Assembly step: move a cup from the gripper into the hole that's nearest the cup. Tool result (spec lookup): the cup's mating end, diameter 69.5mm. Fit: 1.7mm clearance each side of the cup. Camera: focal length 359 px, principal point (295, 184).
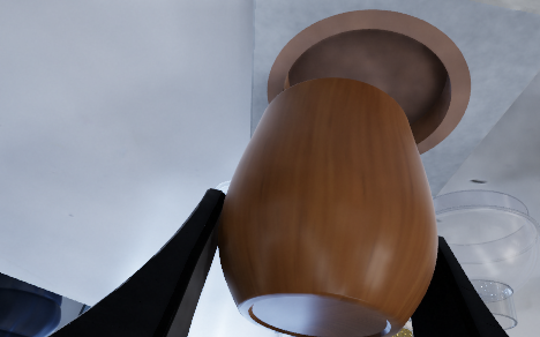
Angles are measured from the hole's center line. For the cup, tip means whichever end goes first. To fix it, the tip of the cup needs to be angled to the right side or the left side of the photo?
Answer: It needs to be angled to the right side.
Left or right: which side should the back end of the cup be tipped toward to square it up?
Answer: Left
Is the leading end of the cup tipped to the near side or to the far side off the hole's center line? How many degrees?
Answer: Far side, 1°
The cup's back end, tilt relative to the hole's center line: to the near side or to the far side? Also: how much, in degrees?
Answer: Near side, 1°
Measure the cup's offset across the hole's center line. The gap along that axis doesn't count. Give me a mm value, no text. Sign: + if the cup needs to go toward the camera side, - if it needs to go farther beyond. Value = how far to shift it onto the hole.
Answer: 7
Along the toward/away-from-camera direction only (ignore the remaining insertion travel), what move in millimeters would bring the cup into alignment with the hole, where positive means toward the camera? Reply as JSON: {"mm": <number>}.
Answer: {"mm": 7}
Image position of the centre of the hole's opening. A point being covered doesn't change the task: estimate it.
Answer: (363, 105)
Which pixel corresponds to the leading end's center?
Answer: (333, 137)
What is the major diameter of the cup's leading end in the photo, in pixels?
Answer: 149 px
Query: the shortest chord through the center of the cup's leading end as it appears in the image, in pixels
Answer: 106 px
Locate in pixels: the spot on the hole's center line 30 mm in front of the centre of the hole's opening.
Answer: (360, 156)
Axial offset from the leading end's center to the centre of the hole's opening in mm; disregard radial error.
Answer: 14 mm
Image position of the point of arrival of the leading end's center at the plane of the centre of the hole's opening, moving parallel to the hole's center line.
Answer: (335, 114)
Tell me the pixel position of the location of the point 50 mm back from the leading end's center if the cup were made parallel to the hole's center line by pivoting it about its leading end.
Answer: (321, 237)
